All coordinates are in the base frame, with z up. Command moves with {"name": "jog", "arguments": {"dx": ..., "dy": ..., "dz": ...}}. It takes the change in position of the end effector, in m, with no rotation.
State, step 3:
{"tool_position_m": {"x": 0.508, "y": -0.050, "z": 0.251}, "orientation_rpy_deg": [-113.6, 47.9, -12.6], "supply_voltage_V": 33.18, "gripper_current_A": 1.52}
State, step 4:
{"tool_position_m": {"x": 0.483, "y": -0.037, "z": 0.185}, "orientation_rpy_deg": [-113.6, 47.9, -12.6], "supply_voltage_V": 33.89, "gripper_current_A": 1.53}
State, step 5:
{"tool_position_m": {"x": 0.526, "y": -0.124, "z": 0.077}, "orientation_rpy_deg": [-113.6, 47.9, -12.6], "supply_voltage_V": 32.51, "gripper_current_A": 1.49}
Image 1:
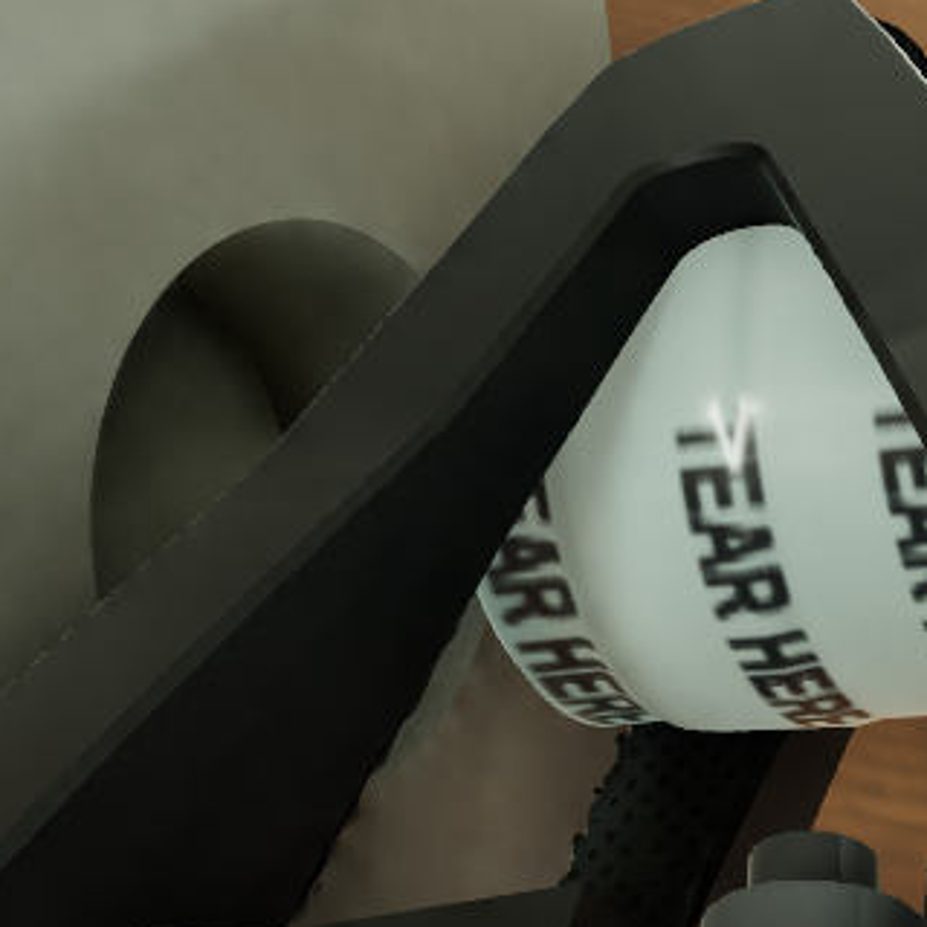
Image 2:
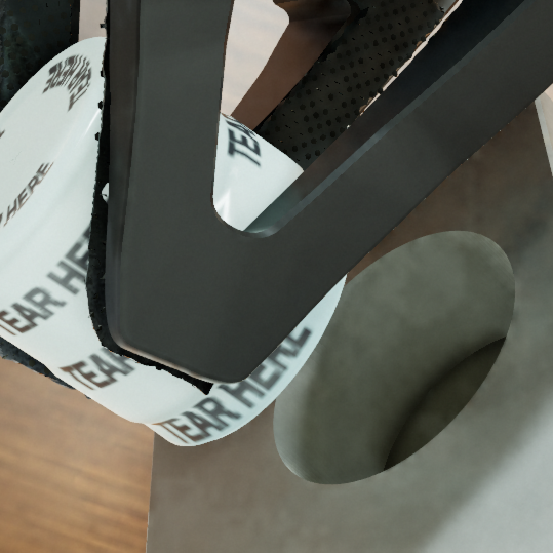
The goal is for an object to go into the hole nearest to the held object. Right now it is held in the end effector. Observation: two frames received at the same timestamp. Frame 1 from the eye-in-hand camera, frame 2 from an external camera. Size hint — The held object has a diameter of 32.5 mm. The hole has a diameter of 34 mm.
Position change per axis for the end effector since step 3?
{"x": 0.018, "y": -0.074, "z": -0.174}
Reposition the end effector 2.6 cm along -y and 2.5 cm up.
{"name": "jog", "arguments": {"dx": 0.000, "dy": -0.026, "dz": 0.025}}
